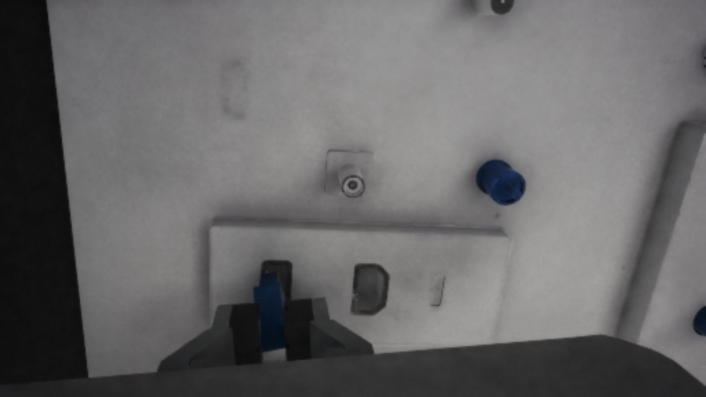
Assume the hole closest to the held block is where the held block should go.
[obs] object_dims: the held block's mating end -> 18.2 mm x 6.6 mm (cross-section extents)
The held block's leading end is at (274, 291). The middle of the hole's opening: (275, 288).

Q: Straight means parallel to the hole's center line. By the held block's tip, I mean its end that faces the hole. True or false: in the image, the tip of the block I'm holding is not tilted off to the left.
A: False

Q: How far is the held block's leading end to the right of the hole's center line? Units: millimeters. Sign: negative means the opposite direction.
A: -0.5

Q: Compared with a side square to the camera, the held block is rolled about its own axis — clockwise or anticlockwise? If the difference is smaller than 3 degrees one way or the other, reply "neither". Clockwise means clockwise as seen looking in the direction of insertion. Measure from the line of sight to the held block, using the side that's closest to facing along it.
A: anticlockwise

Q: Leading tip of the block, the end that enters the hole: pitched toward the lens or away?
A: Toward the lens

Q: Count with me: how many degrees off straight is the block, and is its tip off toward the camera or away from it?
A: 5 degrees, toward the camera.

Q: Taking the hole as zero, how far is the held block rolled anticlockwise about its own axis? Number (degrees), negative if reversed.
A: 15

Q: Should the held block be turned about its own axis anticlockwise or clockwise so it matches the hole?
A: clockwise

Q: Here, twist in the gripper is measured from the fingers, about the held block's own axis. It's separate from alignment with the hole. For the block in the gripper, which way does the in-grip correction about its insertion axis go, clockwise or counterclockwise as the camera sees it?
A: clockwise
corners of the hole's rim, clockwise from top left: (266, 265), (286, 265), (285, 309), (265, 309)
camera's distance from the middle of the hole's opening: 19.7 cm
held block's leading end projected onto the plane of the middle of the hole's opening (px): (274, 288)
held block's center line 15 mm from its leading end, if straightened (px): (272, 313)
